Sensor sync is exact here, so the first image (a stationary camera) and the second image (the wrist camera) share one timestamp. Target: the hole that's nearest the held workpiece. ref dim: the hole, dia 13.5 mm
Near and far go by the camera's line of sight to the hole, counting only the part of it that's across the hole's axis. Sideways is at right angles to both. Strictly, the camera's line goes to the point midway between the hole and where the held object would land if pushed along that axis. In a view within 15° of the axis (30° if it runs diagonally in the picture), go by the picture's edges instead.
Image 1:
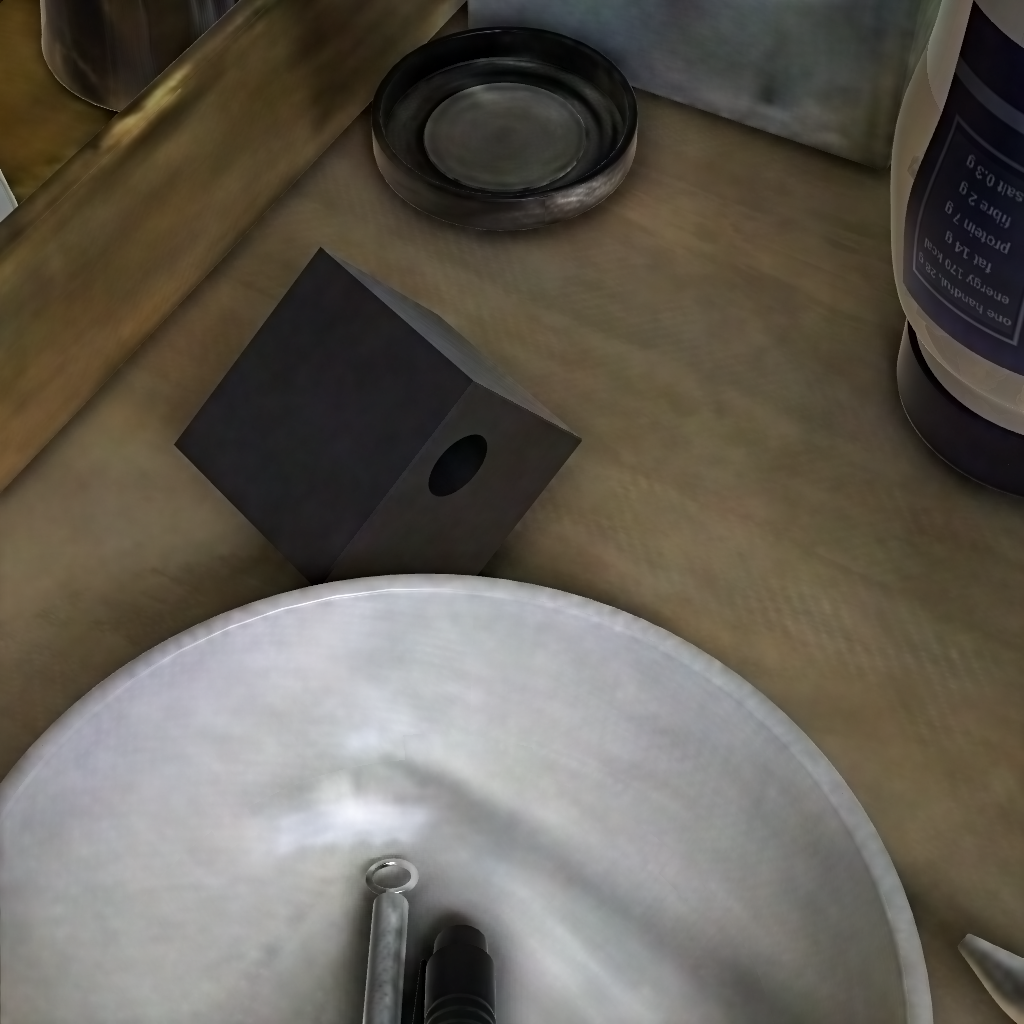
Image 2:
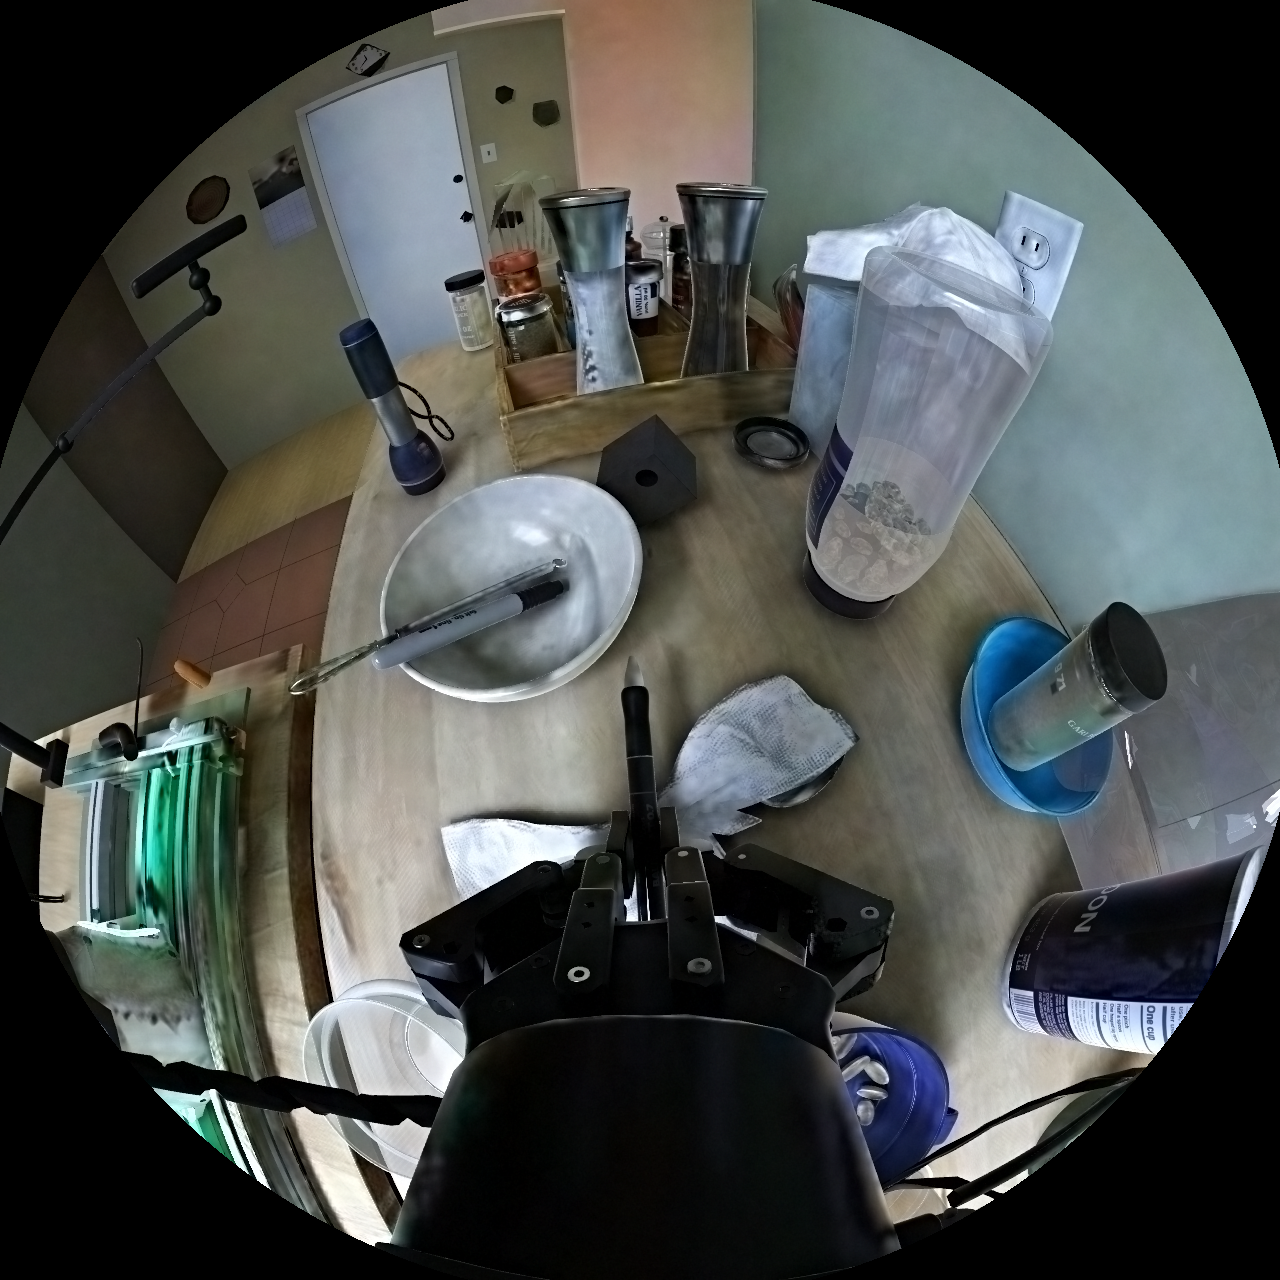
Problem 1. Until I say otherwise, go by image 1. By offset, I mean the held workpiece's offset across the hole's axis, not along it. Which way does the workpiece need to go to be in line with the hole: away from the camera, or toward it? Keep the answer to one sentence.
It needs to go toward the camera.
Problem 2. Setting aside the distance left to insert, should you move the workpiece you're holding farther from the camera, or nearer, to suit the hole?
Nearer
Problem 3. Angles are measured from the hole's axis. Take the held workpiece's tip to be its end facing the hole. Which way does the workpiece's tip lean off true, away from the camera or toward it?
Toward
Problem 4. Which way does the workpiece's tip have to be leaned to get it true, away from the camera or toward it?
Away
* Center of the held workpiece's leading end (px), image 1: (962, 939)
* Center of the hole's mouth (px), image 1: (458, 465)
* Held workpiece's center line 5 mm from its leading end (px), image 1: (989, 962)
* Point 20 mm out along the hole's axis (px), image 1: (532, 533)
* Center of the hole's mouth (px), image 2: (646, 478)
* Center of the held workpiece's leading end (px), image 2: (631, 656)
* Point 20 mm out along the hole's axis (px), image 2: (644, 500)
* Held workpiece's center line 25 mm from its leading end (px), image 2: (636, 711)
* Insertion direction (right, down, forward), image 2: [0.06, -0.87, 0.50]
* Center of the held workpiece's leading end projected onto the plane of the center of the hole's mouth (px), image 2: (646, 481)
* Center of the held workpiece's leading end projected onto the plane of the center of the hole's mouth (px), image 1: (456, 475)
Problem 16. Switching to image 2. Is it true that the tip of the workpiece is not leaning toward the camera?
No
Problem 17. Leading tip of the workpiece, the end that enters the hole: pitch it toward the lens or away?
Away
